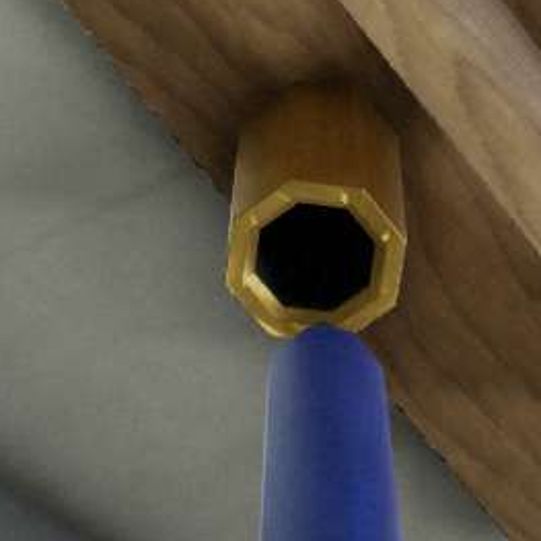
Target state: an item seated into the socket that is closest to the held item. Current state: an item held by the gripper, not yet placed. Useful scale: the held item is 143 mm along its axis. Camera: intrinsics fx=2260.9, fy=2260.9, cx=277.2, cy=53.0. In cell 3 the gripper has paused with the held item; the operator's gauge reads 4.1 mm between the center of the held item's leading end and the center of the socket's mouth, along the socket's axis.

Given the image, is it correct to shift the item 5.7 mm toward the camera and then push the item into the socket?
No. Swing the item's back end 10 deg away from the camera, pivoting on its leading end. Then make that move, and guide it straight in.
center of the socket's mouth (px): (314, 262)
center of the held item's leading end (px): (322, 334)
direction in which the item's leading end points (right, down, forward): [0.01, -0.16, 0.99]
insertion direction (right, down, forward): [0.02, -0.33, 0.94]
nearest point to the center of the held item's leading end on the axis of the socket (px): (314, 280)
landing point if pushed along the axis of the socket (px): (322, 315)
